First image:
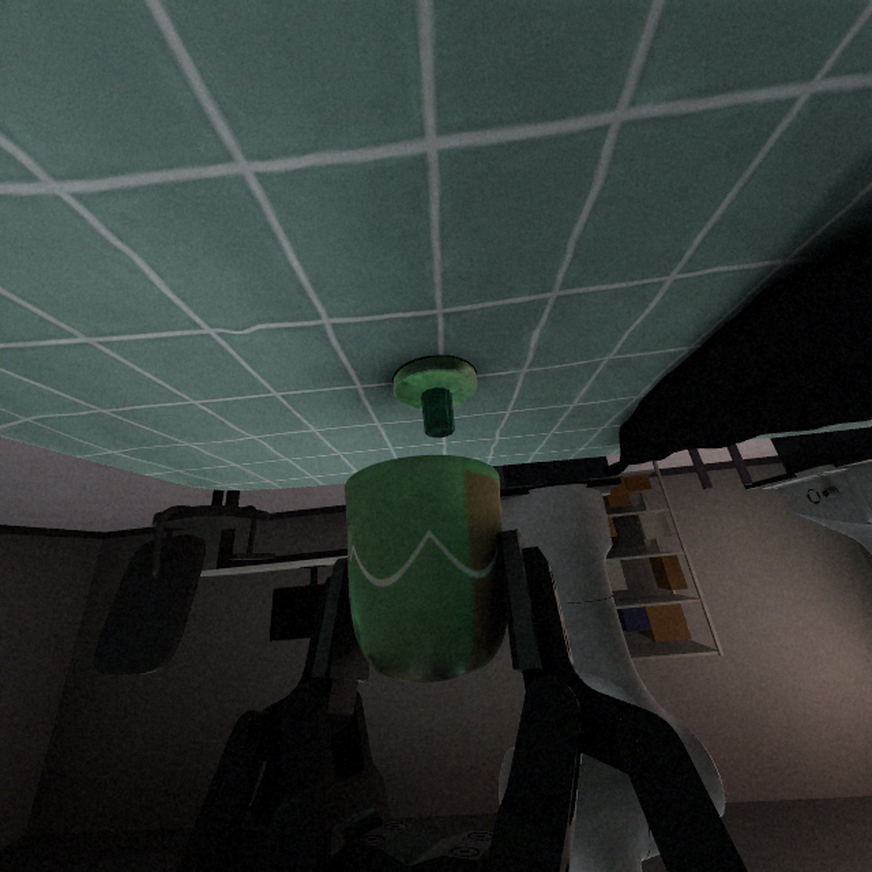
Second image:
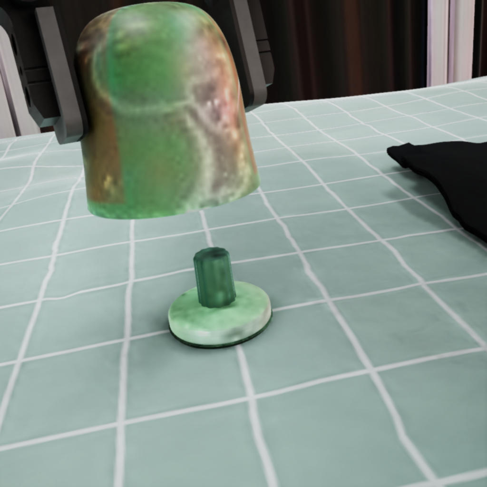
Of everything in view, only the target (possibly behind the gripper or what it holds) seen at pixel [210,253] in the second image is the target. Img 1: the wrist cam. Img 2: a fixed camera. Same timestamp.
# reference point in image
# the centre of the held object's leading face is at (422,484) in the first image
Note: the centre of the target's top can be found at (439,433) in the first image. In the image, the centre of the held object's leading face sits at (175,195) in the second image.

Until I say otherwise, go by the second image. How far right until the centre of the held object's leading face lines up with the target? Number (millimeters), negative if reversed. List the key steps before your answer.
Leading end at (175,195), target at (210,253)
Gap along the axis ≈ 22.5 mm
Pushed straight on, it lands at (185,253)
Its miss has a component of 25.1 px left
Scale that way ≈ 2.76 px/mm
Offset = 25.1 / 2.76 = 9.1 mm
Answer: +9.1
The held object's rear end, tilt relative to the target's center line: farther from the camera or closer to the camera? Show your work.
If it were straight, the held object would be seen about 72° from end-on
It's seen about 78° from end-on
Its rear end leans 78 - 72 = 6° farther from the camera, so its leading end points closer to the camera
Answer: farther
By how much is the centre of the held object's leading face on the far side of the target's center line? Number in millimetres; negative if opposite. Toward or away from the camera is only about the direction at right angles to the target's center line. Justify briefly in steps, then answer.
The second image: leading end at (175,195), target at (210,253)
The first image: leading end at (422,484), target at (439,433)
Let g be the gap along the axis, d the offset away from the second image's camera, and s the offset to the right in the second image
s ≈ -9.1 mm
In the second image it looks 21.8 mm out along the axis: 0.92 g + 0.4 d + 0.01 s = 21.8
In the first image it looks 19.6 mm out along the axis: 0.93 g - 0.36 d + 0.01 s = 19.6
Solving: g = 22.4 mm, d = 3.2 mm
Answer: +3.2
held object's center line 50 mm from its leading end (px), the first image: (433,629)
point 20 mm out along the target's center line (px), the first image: (444,478)
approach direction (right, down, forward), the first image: [-0.09, -0.93, 0.36]
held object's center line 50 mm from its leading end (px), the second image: (151,46)
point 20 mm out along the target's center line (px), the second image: (202,201)
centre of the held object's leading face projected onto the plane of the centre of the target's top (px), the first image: (418,432)
